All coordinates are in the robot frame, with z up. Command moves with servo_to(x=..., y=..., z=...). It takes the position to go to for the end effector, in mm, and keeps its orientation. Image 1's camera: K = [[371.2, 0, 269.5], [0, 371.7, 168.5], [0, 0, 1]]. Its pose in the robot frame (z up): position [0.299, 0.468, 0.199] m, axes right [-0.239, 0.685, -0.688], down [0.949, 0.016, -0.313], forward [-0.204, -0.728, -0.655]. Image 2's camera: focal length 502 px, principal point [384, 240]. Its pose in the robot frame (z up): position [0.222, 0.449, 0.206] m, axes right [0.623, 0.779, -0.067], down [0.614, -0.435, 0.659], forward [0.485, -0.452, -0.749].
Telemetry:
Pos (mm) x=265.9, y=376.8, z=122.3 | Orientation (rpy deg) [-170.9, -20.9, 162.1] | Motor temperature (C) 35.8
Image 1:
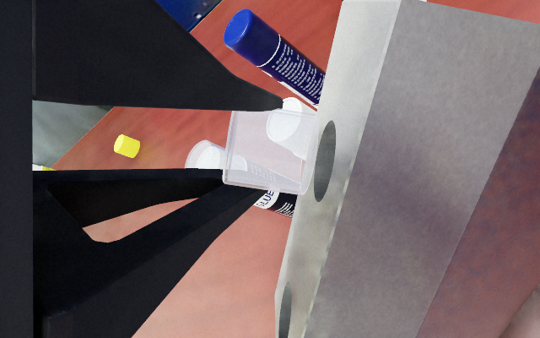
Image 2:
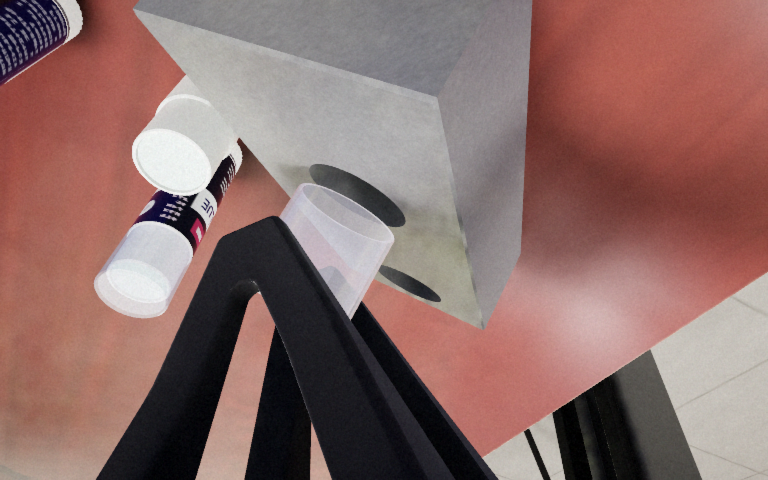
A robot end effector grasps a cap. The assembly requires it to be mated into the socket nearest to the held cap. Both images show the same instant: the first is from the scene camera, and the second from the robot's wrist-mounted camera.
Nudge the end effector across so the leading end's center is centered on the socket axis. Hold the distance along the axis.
servo_to(x=266.7, y=375.7, z=121.3)
